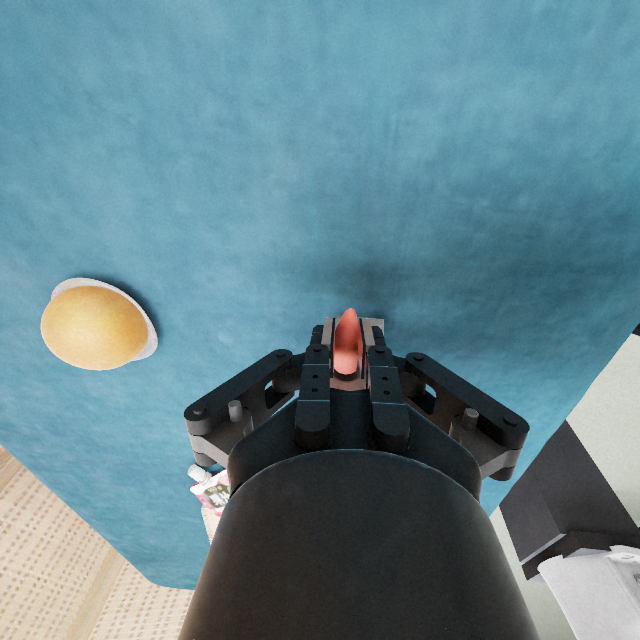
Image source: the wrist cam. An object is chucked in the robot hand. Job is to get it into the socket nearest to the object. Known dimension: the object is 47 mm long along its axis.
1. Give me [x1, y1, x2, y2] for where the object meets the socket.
[290, 290, 400, 400]
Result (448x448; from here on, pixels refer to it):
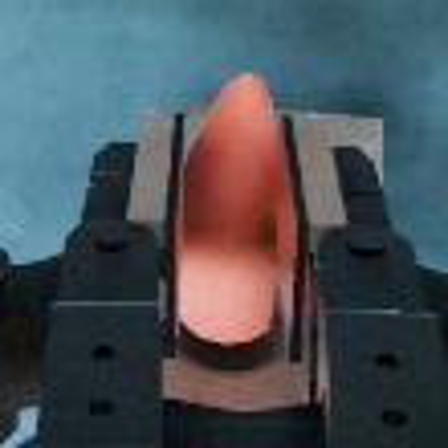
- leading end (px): (226, 310)
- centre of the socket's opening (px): (226, 330)
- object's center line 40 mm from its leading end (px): (238, 110)
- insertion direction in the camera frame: [0.03, 0.80, 0.60]
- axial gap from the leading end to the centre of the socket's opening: 0.26 cm
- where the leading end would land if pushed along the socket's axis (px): (226, 321)
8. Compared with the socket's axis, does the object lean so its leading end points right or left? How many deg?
left, 1°
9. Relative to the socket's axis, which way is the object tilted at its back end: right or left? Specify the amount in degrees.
right, 1°
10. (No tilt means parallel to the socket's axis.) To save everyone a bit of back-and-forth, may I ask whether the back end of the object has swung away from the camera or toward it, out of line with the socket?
Away
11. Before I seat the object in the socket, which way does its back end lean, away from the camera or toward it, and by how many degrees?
Away from the camera, by 3 degrees.
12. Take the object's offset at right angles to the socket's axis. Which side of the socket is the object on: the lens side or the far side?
the far side
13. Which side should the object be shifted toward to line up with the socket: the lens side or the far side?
the lens side
